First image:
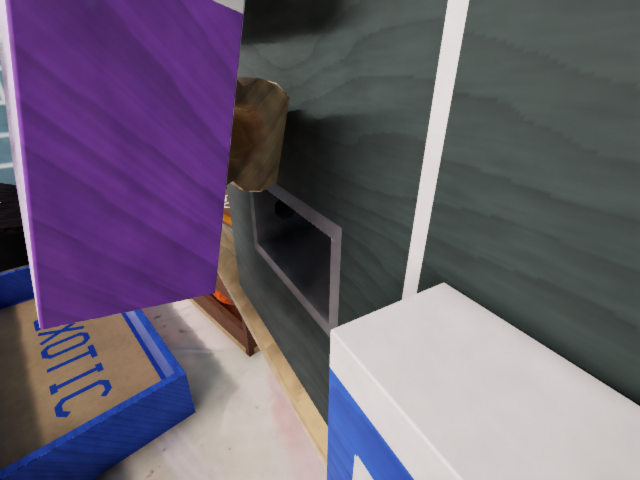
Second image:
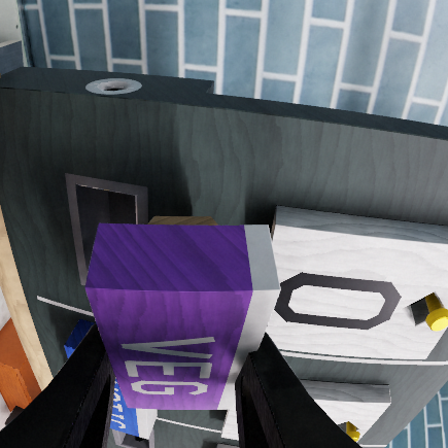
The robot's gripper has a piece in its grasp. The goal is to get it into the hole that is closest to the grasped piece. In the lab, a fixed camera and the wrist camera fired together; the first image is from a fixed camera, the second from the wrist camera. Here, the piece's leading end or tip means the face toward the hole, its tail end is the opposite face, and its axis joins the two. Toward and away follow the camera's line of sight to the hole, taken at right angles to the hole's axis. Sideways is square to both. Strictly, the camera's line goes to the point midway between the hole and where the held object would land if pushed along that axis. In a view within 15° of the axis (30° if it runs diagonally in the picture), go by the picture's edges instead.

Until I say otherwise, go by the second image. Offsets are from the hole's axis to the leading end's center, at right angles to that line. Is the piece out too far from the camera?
No
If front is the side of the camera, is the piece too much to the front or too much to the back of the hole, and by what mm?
Too much to the front, 16.1 mm.
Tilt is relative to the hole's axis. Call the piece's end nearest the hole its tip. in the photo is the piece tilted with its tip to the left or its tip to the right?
left
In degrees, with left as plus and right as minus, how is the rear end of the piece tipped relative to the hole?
-17°
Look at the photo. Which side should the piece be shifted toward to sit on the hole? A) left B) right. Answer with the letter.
A
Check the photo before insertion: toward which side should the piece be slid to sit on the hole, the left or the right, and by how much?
The left, 22.8 mm
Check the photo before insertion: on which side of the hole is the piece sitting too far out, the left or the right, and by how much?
The right, 22.8 mm
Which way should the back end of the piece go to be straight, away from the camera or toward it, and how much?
Toward the camera, 5 degrees.
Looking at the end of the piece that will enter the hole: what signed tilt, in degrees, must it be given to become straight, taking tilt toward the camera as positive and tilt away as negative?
-5°
